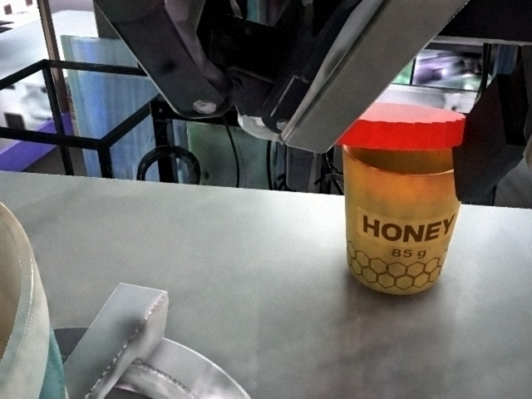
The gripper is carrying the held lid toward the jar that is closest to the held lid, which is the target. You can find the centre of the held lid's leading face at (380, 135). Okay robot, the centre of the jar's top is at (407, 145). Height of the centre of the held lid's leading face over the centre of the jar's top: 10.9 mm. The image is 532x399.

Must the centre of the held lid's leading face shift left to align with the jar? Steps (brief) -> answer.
Lower end at (380, 135), jar at (407, 145)
Gap along the axis ≈ 10.9 mm
Pushed straight on, it lands at (377, 165)
Its miss has a component of 27.2 px left
Scale that way ≈ 3.02 px/mm
Offset = 27.2 / 3.02 = 9.0 mm
=> no
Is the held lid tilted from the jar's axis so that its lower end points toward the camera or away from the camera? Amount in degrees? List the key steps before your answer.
Lower end at (380, 135)
10 mm back along its center line: (383, 103)
If it were straight, that would be at (383, 105)
The difference has a component of 3.1 px away from the camera
At about 1.19 px/mm, that's 3.1 / 1.19 = 2.6 mm
Its top leans asin(2.6 / 10) = 15° that way, so its lower end points toward the camera
=> toward, 15 degrees
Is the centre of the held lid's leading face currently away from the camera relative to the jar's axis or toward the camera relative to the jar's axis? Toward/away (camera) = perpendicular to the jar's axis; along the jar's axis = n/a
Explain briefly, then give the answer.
Lower end at (380, 135), jar at (407, 145)
Gap along the axis ≈ 10.9 mm
Pushed straight on, it lands at (377, 165)
Its miss has a component of 22.9 px toward the camera
Scale that way ≈ 1.3 px/mm
Offset = 22.9 / 1.3 = 17.6 mm
=> toward
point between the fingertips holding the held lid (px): (377, 169)
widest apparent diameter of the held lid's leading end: 163 px
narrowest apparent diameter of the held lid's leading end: 26 px
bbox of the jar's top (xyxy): [342, 119, 475, 175]
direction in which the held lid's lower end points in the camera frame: [-0.03, 0.96, 0.28]
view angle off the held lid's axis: 81 degrees
